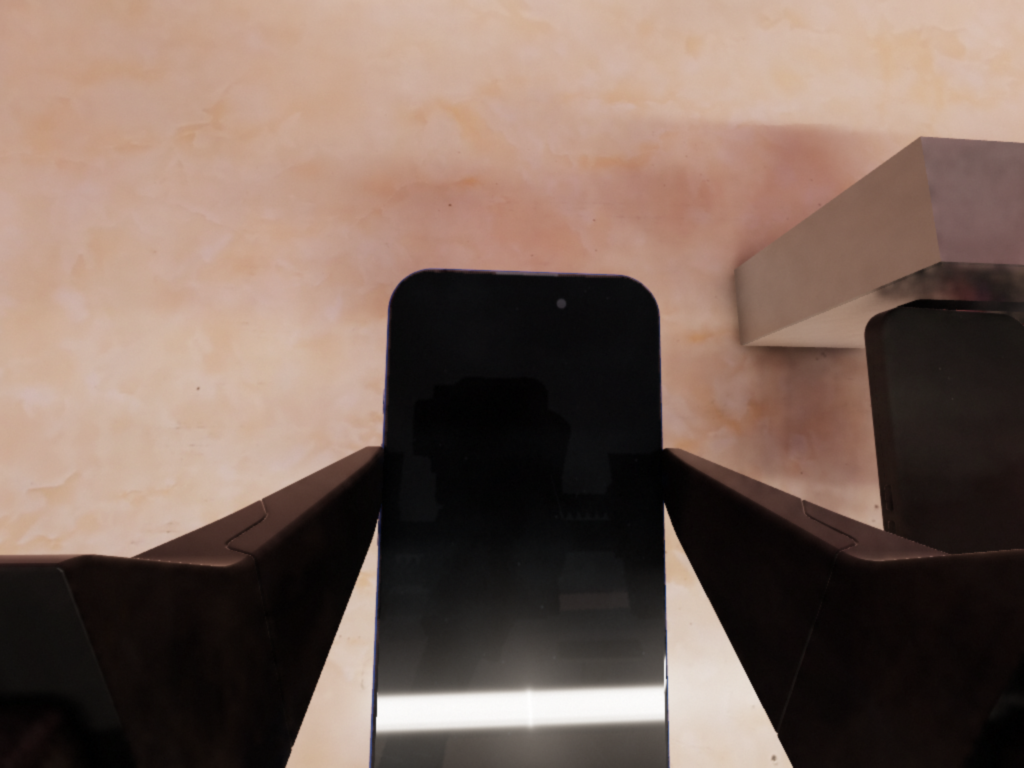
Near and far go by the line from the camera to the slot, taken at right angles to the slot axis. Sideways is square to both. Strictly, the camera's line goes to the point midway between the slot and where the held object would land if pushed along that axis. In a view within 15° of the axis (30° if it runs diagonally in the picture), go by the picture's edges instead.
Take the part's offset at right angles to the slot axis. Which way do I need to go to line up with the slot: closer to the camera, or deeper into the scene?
Deeper into the scene.
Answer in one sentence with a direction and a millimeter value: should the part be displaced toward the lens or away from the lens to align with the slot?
It should be displaced 20 mm away from the lens.
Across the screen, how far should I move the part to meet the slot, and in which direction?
12 mm to the right
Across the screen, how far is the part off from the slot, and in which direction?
12 mm to the left
